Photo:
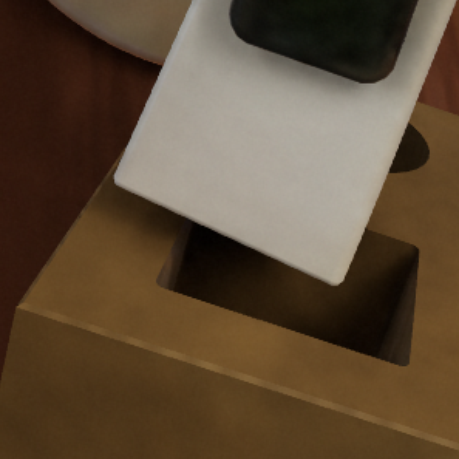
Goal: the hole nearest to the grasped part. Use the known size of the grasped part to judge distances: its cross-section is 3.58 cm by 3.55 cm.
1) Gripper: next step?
Tilt the grasped part's tail end 4° left, pivoting on its leading end. Twist it 6° counterclockwise, as seen from its tail end. Move the grasped part 9.9 mm right and 7.6 mm closer to the camera. Then slide it straight in.
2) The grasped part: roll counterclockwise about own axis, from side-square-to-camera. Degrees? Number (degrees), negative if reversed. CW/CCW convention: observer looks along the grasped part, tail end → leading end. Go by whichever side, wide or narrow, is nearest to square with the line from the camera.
-5
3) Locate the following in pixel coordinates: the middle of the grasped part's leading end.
(255, 190)
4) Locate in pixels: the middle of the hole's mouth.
(299, 264)
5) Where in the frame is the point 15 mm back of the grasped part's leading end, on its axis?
(289, 106)
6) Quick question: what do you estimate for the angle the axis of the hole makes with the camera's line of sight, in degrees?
61°
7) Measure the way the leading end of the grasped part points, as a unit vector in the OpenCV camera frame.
[-0.38, 0.79, 0.49]
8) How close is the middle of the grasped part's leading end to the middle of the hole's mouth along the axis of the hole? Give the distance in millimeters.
5.6 mm
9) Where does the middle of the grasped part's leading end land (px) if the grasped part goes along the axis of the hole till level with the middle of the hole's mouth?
(245, 221)
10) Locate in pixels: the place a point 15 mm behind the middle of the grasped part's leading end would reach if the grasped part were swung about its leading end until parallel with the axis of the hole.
(282, 103)
